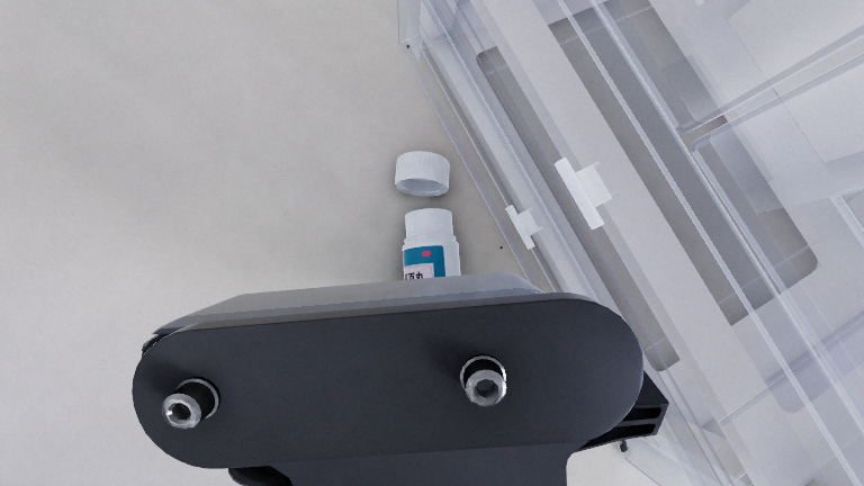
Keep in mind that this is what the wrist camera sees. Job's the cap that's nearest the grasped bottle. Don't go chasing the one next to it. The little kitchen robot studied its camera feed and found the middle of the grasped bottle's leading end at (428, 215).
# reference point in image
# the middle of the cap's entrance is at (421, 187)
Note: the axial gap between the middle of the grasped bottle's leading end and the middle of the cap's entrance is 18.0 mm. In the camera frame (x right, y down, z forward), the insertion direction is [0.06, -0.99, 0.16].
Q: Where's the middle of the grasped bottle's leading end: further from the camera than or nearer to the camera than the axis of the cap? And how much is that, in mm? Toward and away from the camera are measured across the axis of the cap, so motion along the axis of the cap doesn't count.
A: Hard to tell from this view: probably between 4 mm nearer and 6 mm further. I'd look again from closer, or from another side.
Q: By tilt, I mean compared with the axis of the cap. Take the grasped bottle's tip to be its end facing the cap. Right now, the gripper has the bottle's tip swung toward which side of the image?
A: Left
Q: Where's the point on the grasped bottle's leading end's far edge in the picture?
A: (427, 220)
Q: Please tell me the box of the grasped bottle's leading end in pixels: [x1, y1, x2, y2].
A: [405, 208, 451, 220]
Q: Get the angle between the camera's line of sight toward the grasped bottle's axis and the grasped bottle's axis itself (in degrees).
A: 75 degrees
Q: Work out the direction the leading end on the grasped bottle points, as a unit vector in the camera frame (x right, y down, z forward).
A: [-0.07, -0.98, 0.17]
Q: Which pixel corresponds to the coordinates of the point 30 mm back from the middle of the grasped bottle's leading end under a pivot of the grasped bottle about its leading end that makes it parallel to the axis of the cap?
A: (425, 260)
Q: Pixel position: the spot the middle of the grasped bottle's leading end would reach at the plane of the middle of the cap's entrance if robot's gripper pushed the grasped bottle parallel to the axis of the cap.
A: (430, 189)
